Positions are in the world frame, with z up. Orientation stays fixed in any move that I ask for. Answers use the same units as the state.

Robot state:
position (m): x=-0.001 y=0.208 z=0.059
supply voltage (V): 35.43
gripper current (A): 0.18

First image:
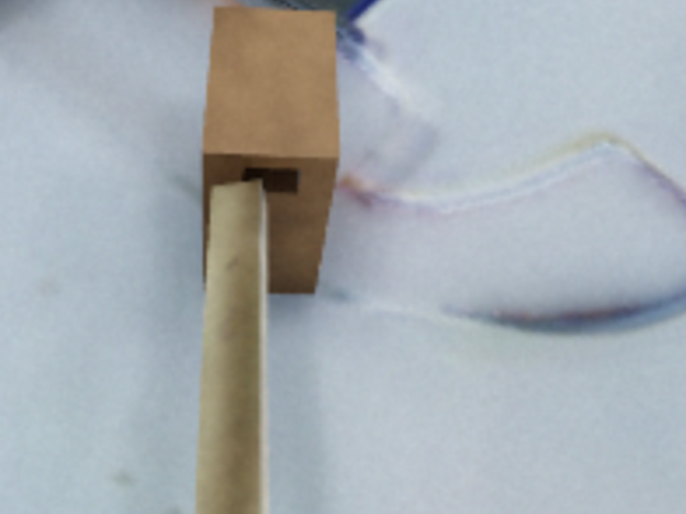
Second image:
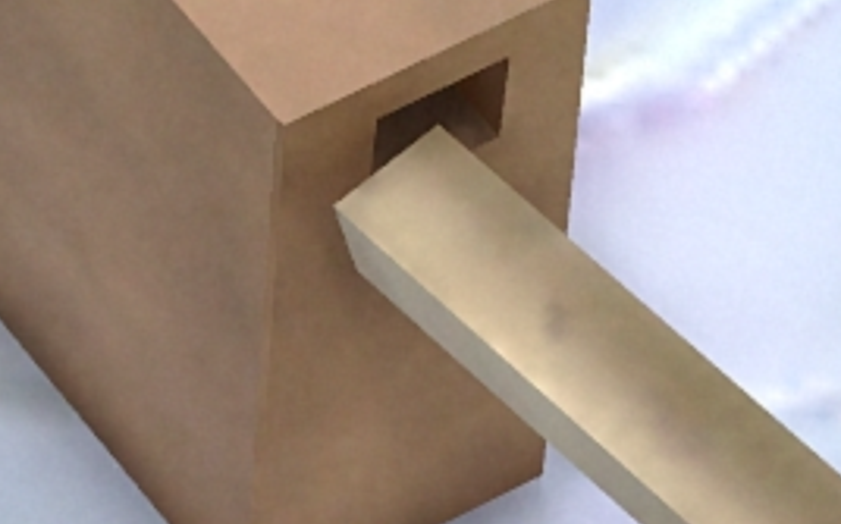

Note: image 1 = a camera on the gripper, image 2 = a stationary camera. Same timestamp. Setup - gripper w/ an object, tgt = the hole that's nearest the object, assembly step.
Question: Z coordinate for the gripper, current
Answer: 0.059 m
